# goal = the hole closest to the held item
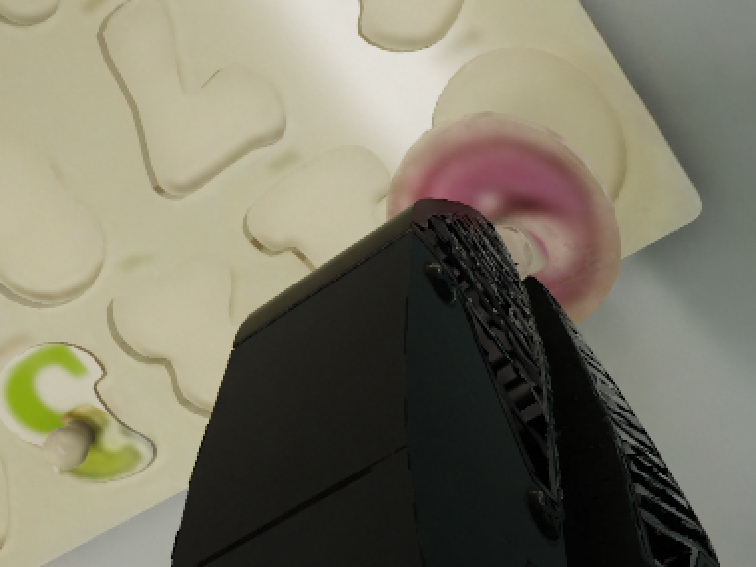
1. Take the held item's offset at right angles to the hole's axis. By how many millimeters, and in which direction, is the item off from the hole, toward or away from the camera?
4 mm away from the camera
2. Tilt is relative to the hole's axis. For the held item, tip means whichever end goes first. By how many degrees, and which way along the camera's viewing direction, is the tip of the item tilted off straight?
4° toward the camera
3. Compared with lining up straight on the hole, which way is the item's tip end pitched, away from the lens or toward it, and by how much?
Toward the lens, 4°
